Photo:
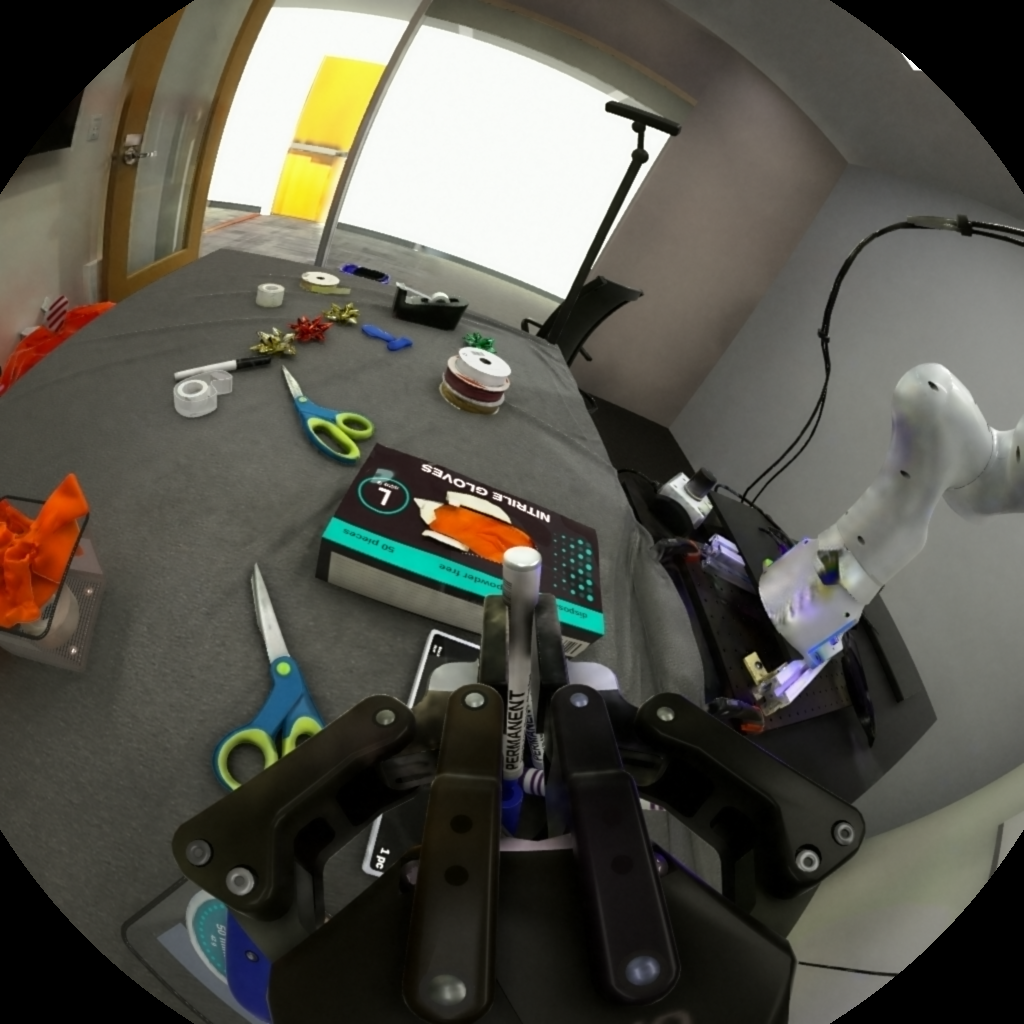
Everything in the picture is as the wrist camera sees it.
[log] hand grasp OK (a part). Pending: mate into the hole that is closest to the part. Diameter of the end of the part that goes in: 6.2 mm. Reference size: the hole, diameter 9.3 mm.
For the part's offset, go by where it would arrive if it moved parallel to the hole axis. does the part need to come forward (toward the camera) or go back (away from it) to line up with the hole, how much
back, 2 mm
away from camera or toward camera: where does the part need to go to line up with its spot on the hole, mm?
away from camera, 2 mm
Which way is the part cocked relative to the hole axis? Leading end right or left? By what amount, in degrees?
Right, 1°
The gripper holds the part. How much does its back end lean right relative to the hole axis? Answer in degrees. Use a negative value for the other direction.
-1
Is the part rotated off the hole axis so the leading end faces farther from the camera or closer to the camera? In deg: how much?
Farther, 6°
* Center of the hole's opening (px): [504, 793]
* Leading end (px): [508, 789]
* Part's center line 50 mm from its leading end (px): [511, 739]
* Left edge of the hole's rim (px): [495, 792]
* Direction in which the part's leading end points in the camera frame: [-0.03, 0.89, 0.45]
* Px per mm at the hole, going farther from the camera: 1.5
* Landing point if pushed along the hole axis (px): [507, 796]
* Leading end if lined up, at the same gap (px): [504, 785]
